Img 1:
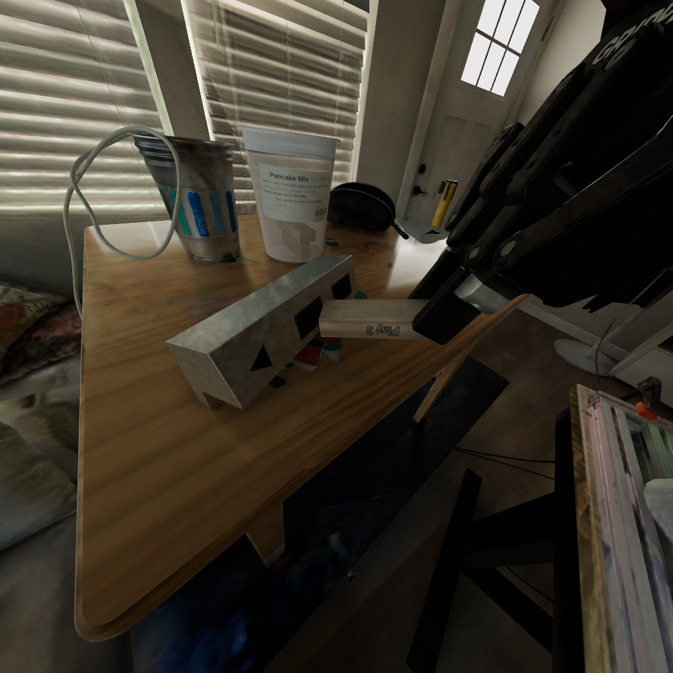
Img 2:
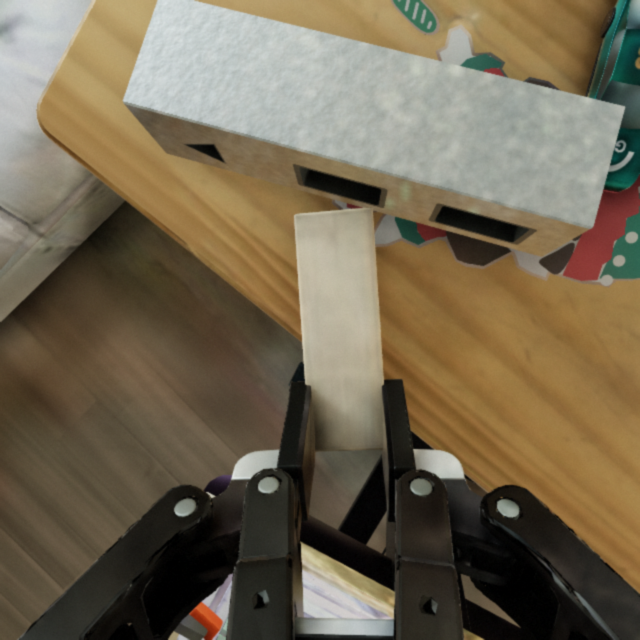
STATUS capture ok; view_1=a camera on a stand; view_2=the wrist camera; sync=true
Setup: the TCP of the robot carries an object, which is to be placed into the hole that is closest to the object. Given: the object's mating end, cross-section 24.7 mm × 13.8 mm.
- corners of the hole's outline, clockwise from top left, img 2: (298, 166), (381, 189), (378, 205), (303, 185)

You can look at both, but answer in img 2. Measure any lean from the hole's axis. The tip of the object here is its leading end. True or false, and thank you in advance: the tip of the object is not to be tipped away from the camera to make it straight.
False
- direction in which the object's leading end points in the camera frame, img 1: [-0.99, -0.02, 0.16]
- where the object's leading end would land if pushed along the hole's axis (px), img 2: (342, 187)
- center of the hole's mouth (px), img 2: (340, 187)
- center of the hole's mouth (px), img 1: (311, 317)
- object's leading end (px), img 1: (323, 317)
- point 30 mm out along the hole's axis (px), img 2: (313, 274)
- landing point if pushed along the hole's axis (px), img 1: (311, 316)
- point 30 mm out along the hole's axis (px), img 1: (351, 321)
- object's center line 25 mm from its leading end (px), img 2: (339, 291)
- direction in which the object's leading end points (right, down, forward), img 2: [-0.07, -1.00, -0.01]

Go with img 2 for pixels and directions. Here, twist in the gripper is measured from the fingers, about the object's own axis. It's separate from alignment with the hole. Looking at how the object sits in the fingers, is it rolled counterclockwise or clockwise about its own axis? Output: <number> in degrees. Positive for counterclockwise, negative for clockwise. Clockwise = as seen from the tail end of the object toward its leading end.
2
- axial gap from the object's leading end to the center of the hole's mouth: 9.3 mm
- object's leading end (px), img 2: (334, 214)
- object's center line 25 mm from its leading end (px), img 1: (362, 317)

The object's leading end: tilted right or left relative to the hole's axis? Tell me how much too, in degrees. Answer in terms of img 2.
21 degrees left

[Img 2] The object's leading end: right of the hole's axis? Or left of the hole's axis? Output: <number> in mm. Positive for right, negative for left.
0.8

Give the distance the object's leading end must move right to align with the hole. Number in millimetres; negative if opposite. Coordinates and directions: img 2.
-0.8
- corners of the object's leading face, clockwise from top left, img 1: (325, 299), (327, 316), (320, 337), (318, 318)

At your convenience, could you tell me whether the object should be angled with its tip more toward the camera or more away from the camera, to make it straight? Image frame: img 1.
Away

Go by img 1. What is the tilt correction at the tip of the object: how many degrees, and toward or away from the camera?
21° away from the camera
